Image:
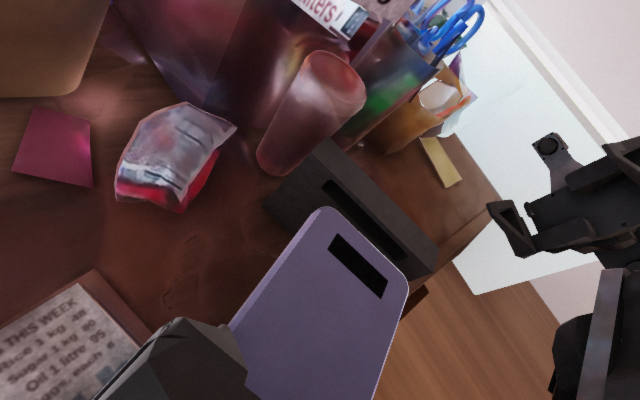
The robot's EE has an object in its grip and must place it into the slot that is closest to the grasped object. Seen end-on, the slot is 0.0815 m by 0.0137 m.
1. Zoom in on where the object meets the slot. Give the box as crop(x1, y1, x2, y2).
crop(260, 70, 590, 400)
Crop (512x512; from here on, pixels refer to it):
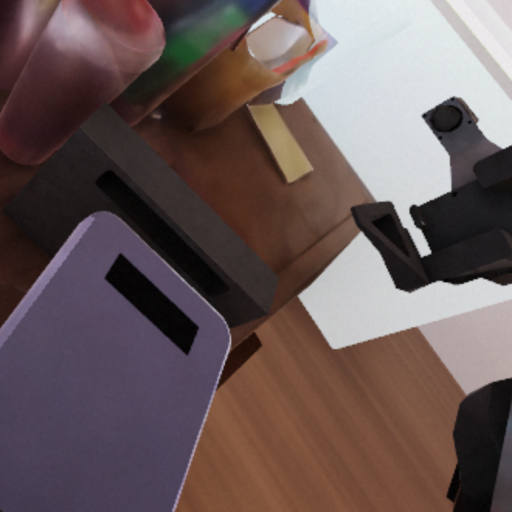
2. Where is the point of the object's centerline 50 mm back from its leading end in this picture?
(111, 369)
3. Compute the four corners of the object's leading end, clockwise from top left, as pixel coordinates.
(98, 218), (112, 208), (229, 320), (211, 326)
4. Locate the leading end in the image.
(164, 269)
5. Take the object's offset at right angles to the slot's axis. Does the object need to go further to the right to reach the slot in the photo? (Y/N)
N
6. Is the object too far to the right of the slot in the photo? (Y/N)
Y
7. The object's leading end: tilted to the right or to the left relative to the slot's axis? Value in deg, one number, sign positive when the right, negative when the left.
0
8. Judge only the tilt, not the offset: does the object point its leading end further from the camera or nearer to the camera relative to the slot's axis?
nearer
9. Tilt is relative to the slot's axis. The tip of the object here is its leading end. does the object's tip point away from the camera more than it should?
no
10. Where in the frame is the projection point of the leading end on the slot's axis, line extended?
(141, 273)
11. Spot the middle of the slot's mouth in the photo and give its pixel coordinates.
(162, 235)
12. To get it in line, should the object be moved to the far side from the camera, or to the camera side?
To the far side from the camera, 9 mm.
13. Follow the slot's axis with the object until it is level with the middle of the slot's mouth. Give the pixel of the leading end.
(184, 230)
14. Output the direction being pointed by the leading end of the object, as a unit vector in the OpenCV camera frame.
[0.46, -0.60, 0.65]
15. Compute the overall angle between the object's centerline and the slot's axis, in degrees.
5°
